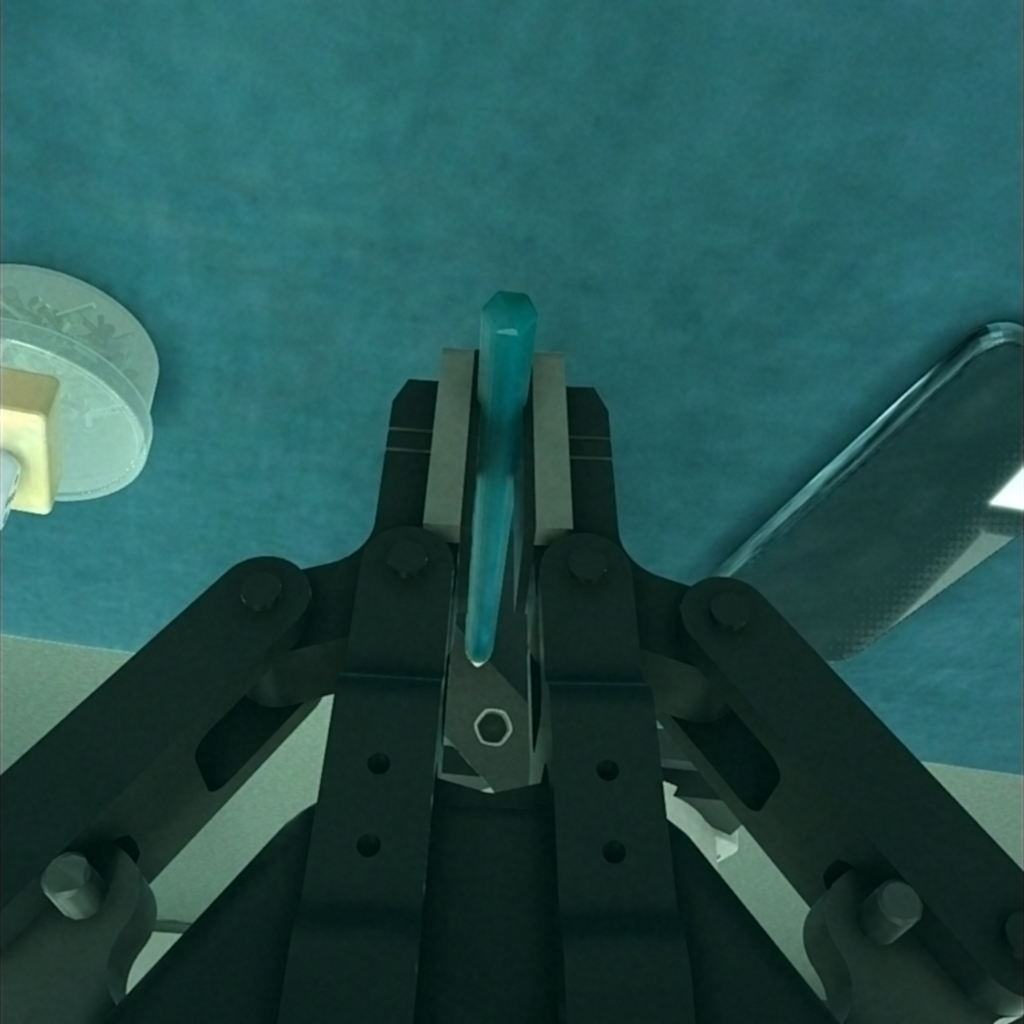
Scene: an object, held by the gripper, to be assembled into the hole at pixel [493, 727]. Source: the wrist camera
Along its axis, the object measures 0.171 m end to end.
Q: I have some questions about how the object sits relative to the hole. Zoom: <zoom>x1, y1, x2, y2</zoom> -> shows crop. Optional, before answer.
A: <zoom>330, 570, 570, 810</zoom>
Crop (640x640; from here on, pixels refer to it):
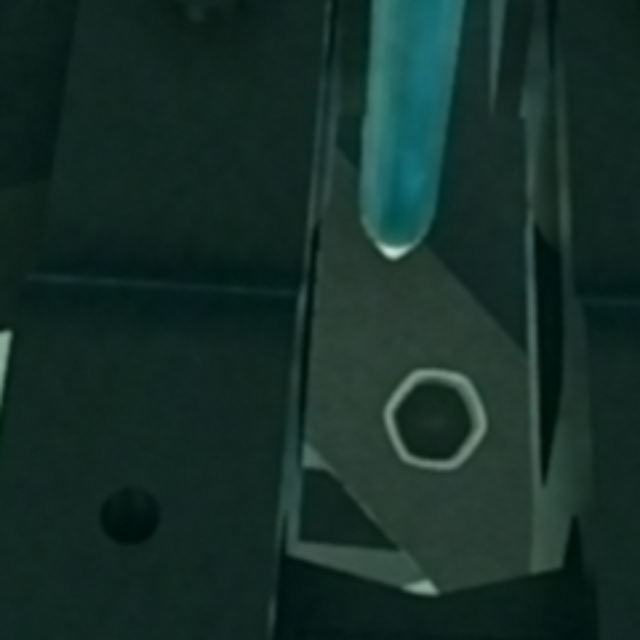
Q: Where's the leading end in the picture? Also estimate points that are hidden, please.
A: (392, 256)
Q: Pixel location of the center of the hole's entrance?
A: (435, 419)
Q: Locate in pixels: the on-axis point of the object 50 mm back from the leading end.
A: (407, 104)
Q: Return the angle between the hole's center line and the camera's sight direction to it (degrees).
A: 1°
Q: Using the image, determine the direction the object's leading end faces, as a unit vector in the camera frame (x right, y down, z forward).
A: [-0.06, 0.41, 0.91]
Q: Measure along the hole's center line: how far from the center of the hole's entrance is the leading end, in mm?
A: Can't tell exactly when looking along the axis: about 0 to 14 mm. A side view would settle it.
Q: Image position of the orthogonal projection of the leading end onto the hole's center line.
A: (435, 418)
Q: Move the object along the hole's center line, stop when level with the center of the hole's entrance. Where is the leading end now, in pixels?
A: (392, 258)
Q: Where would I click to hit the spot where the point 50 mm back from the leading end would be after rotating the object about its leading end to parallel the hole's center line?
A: (392, 216)
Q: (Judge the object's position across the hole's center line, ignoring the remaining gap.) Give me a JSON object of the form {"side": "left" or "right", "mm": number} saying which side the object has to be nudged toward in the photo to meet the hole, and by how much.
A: {"side": "right", "mm": 4.6}
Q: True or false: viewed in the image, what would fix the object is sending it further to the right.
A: True
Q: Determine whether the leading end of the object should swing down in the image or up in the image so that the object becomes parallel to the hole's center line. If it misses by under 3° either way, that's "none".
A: Up
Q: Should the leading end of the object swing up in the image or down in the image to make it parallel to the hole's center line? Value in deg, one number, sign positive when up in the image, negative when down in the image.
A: 11
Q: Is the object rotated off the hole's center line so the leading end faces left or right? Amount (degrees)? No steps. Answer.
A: Left, 1°
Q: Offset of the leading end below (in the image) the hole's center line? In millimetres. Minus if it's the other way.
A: -16.6
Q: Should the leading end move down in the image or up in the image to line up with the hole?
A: Down
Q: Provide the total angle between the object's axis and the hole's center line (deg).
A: 12°
